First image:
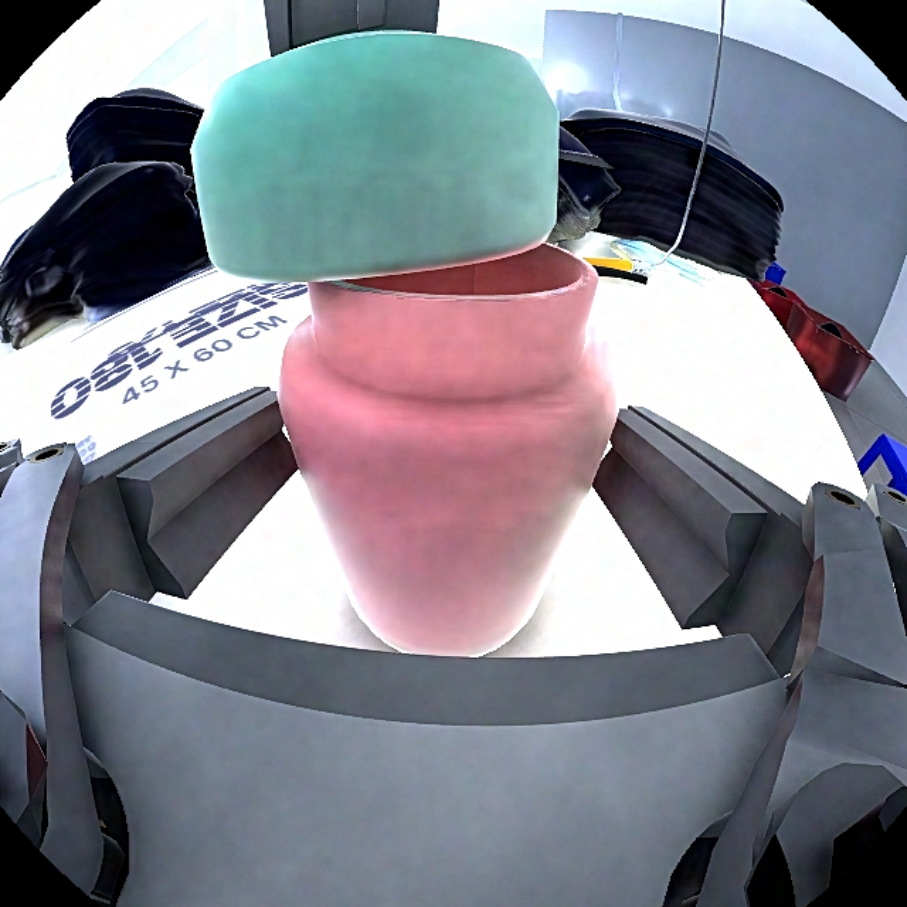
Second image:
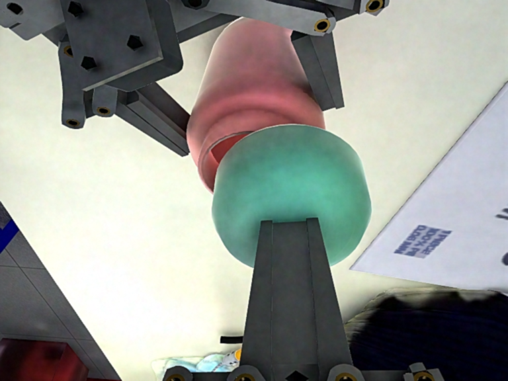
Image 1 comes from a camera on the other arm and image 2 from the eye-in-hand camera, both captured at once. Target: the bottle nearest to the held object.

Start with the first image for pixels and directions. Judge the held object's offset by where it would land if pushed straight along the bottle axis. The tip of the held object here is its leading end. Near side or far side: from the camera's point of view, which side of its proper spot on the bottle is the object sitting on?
Far side
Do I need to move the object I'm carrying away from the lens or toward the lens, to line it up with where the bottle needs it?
I need to move it toward the lens.
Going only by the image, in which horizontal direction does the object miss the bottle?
Leftward
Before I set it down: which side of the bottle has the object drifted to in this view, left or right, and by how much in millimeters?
Left, 14.9 millimeters
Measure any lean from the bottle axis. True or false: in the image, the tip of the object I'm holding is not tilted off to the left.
True
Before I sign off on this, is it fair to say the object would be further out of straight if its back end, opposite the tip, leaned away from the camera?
No
